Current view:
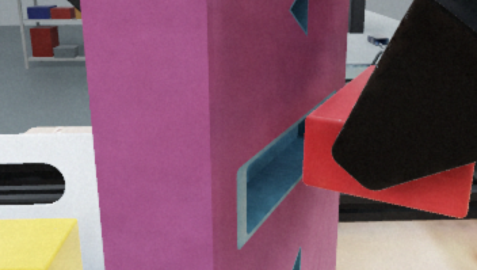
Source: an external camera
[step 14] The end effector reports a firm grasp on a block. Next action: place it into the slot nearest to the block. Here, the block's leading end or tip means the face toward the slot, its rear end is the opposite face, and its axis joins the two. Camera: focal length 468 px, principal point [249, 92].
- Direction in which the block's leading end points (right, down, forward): [-0.90, -0.12, 0.41]
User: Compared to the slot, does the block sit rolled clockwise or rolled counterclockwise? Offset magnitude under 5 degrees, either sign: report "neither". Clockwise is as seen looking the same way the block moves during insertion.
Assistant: neither
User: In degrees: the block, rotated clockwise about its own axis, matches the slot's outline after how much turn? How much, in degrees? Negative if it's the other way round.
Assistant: -0.9
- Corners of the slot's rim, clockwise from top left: [246, 167], [332, 95], [330, 142], [246, 236]
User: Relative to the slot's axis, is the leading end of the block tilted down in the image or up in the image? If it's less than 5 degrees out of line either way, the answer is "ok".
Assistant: ok
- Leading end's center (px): [341, 112]
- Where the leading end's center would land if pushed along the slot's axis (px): [305, 107]
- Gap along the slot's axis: 10 mm
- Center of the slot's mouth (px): [298, 151]
